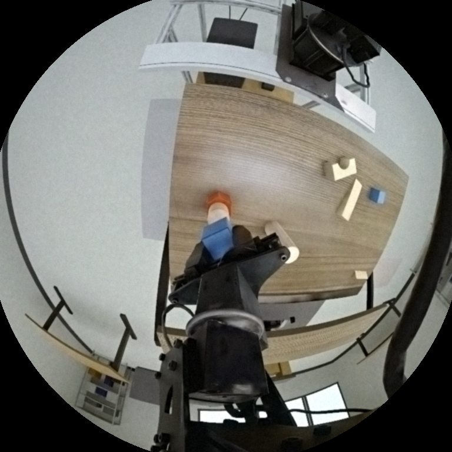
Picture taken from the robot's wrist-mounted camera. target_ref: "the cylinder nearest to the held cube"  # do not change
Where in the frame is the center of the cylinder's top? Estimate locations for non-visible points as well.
[218, 219]
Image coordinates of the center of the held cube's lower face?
[220, 232]
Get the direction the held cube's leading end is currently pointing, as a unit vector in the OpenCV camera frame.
[-0.05, -0.40, 0.92]
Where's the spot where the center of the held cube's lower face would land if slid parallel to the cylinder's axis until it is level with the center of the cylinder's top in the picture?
[219, 221]
